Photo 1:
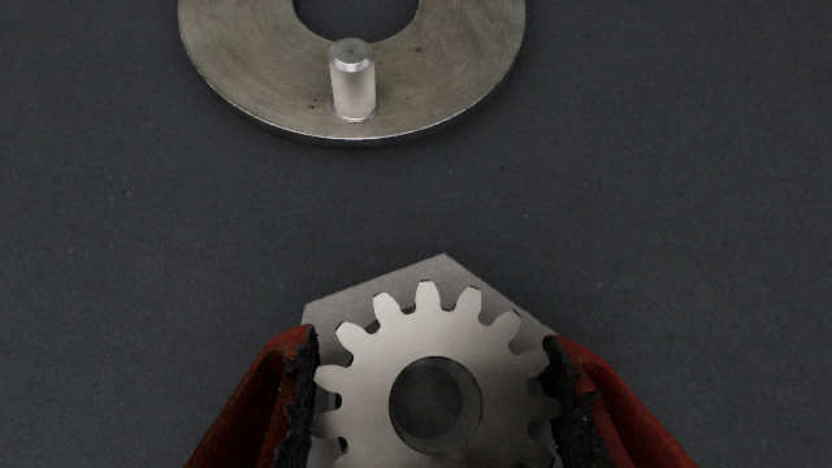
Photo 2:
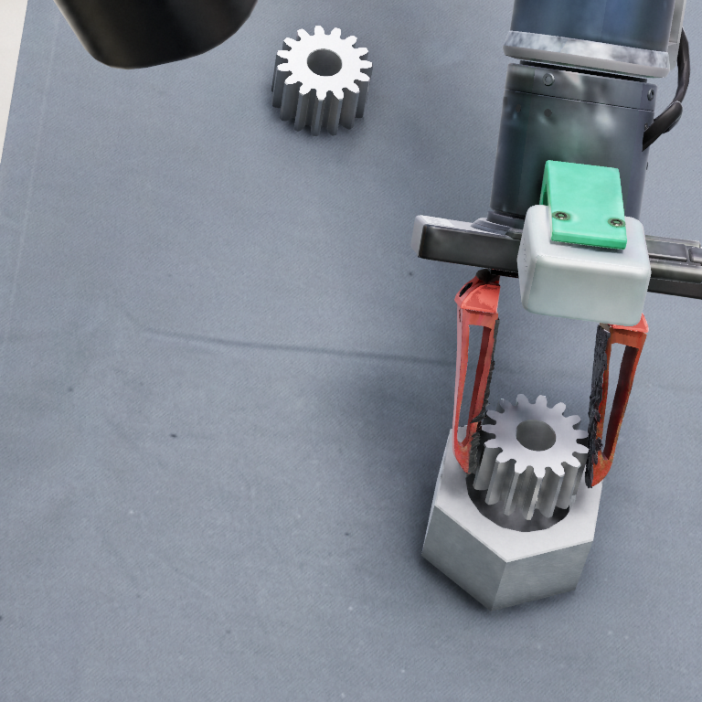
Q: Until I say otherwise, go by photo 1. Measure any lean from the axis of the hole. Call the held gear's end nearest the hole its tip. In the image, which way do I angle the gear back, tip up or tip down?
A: Tip down

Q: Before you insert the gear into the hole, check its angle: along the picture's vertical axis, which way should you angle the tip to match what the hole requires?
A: Down
